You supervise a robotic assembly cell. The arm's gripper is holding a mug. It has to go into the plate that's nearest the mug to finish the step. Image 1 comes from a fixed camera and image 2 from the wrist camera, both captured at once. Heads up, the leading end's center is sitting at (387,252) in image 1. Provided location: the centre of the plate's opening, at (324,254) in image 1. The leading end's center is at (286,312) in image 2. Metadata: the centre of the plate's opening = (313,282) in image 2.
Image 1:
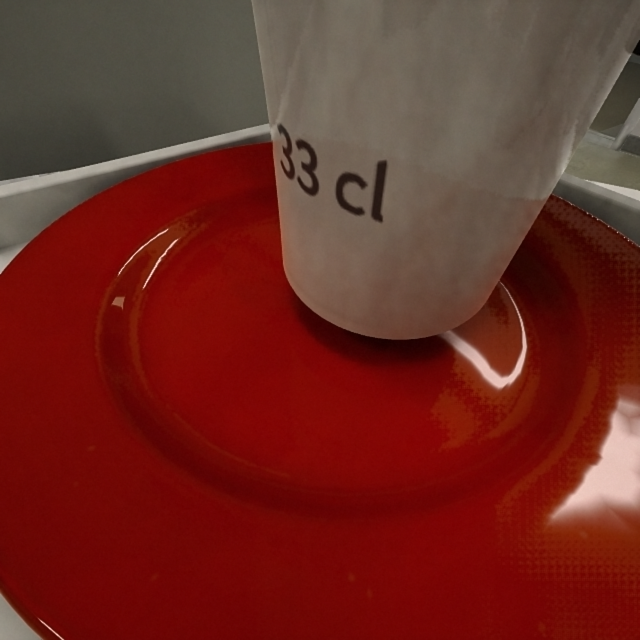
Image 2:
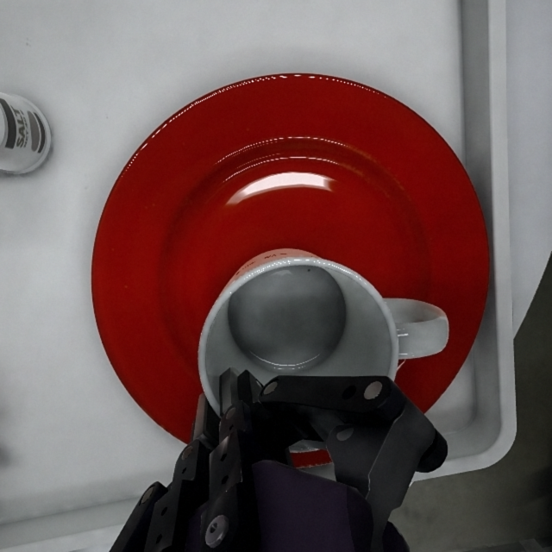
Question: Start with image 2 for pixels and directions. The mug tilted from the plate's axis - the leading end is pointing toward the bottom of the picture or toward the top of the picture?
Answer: Down
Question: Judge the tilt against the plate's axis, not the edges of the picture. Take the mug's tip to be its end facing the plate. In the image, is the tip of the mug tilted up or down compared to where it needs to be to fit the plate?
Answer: down
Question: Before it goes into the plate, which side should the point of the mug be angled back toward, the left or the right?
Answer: It should be angled back toward the left.
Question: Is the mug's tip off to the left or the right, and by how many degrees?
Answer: The right, 5°
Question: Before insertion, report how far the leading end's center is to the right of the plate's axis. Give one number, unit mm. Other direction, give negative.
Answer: -18.0
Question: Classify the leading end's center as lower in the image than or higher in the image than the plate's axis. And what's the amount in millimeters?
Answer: Lower, 17.4 mm
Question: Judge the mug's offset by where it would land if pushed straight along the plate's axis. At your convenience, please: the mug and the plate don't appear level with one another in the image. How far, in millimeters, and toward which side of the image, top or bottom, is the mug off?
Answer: Toward the bottom, 17.4 mm
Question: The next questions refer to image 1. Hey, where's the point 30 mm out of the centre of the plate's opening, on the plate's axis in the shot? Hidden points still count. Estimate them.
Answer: (328,183)
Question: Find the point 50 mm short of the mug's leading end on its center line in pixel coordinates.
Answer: (413,117)
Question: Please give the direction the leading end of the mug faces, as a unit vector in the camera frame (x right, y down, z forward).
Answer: [0.01, 0.60, 0.80]
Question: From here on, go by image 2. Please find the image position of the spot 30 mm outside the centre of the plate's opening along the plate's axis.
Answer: (323,294)
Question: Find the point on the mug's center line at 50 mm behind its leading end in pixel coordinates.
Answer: (291,331)
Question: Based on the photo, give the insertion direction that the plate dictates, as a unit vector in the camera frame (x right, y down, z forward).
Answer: [-0.11, -0.20, 0.97]
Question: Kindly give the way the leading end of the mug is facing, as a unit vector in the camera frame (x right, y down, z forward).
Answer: [-0.02, -0.10, 0.99]
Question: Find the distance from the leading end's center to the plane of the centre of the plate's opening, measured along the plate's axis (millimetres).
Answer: 6.7 mm
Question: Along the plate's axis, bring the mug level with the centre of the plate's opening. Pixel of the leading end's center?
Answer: (285,309)
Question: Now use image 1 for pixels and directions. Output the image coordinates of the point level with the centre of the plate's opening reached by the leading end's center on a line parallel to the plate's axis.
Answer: (384,266)
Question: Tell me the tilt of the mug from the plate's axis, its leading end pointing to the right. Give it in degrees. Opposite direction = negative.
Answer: 1
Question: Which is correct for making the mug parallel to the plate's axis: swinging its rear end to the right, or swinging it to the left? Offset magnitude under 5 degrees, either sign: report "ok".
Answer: ok
